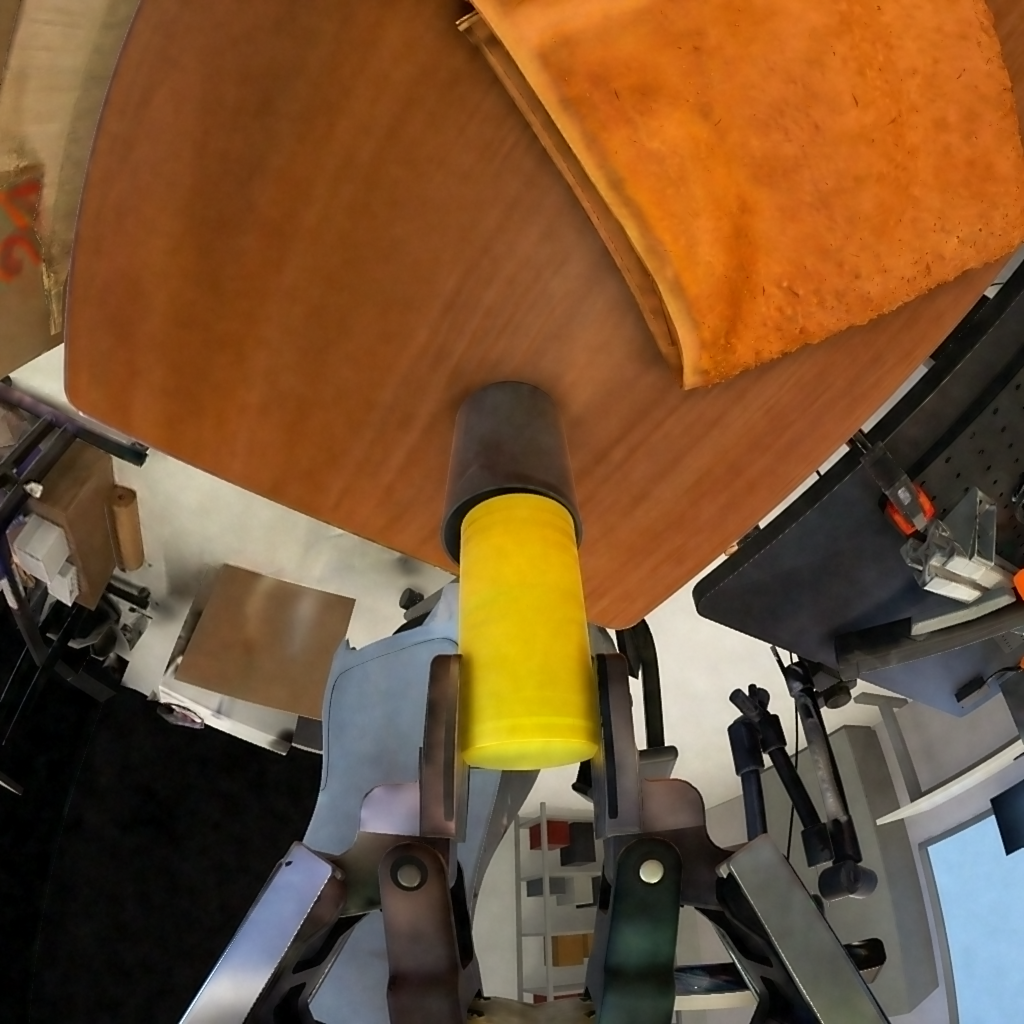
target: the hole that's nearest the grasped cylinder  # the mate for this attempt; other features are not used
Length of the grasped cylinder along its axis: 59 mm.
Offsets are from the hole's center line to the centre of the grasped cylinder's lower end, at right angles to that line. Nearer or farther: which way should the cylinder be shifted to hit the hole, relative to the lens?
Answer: Farther
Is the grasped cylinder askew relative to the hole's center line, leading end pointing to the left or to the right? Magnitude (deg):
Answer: Left, 1 deg
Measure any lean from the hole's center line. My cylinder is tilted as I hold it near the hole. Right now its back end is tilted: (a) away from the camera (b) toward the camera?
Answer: a
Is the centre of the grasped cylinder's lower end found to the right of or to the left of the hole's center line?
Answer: Right
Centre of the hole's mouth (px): [511, 538]
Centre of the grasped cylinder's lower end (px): [517, 529]
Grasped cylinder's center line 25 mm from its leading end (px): [522, 614]
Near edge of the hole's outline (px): [509, 487]
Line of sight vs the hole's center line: 46 deg
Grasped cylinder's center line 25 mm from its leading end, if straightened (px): [519, 606]
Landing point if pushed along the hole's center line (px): [516, 494]
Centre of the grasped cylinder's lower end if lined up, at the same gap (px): [512, 574]
